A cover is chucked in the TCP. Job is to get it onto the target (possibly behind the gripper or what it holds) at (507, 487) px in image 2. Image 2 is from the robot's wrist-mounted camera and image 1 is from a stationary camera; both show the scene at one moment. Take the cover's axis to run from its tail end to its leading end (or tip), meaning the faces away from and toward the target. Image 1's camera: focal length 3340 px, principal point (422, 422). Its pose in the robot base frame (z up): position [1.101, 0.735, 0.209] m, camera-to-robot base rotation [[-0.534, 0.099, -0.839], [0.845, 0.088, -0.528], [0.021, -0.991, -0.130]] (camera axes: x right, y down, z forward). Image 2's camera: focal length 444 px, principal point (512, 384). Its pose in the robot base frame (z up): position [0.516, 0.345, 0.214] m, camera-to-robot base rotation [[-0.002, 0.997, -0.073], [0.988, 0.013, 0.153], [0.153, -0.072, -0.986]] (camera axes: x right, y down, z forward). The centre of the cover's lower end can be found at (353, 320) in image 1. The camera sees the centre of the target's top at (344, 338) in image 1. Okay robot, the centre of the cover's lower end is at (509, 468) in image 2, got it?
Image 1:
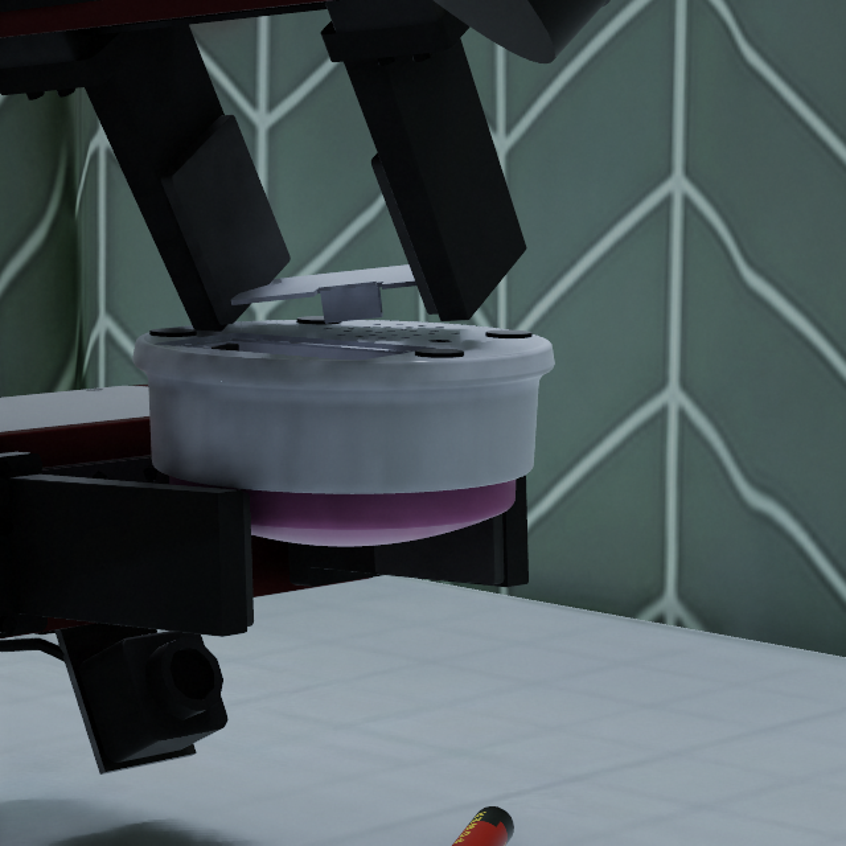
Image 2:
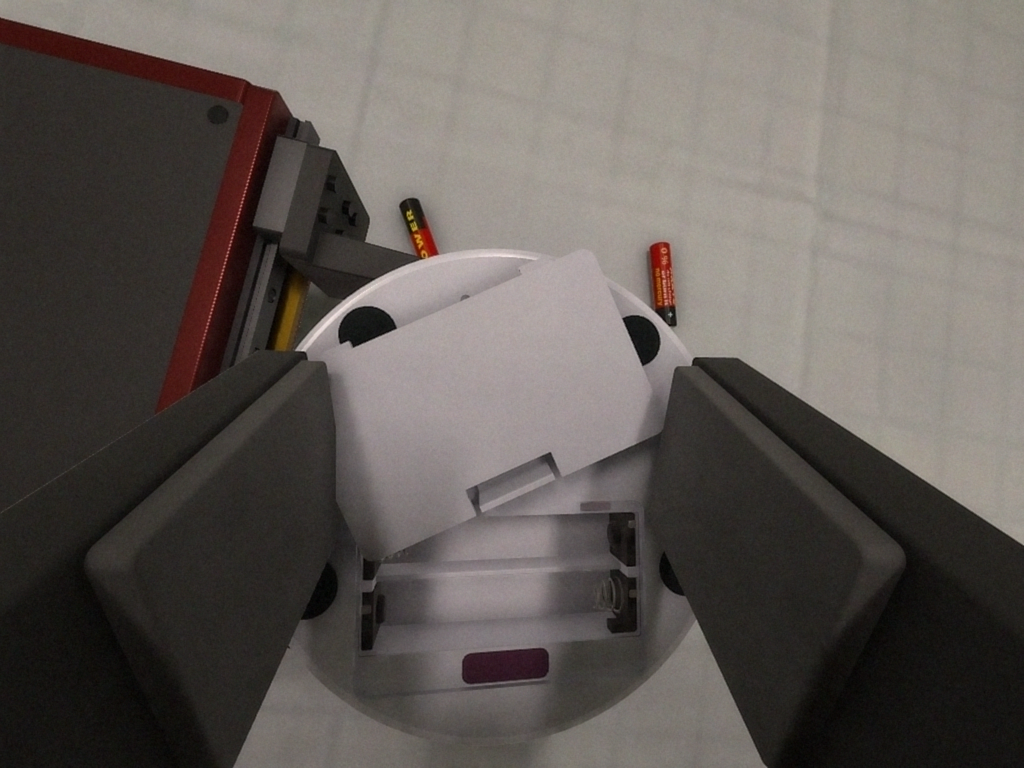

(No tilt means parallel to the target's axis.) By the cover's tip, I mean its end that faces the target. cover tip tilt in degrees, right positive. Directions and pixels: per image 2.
6
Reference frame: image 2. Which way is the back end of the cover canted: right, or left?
It's canted left.
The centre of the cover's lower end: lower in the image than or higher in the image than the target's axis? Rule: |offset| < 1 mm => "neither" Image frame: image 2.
higher
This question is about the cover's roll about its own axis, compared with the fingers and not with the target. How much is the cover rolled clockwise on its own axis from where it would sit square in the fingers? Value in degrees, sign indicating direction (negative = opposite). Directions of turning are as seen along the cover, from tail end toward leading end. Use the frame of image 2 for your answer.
-25
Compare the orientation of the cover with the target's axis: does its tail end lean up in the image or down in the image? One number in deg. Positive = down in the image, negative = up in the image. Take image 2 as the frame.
6
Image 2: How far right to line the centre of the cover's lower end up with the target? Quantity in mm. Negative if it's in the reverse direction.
0.2
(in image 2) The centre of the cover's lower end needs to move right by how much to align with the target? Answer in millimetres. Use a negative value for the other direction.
0.2
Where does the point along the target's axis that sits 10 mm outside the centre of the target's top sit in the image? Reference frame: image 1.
(345, 290)
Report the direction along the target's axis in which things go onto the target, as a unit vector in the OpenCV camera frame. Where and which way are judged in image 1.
[-0.02, 0.99, 0.13]
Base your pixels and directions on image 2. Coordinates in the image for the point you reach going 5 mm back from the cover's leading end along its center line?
(510, 475)
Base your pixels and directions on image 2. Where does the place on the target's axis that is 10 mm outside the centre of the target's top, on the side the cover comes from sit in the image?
(517, 497)
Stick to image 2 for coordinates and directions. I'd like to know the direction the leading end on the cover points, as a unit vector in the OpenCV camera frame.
[-0.05, -0.03, 1.00]
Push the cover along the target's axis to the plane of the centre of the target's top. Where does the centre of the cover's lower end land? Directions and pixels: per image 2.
(506, 466)
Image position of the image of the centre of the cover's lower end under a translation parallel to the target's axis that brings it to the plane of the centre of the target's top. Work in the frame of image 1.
(353, 337)
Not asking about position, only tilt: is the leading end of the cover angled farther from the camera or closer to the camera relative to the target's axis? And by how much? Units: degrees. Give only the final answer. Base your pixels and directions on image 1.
2 deg farther
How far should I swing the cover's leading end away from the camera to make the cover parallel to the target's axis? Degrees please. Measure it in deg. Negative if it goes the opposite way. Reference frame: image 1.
-2
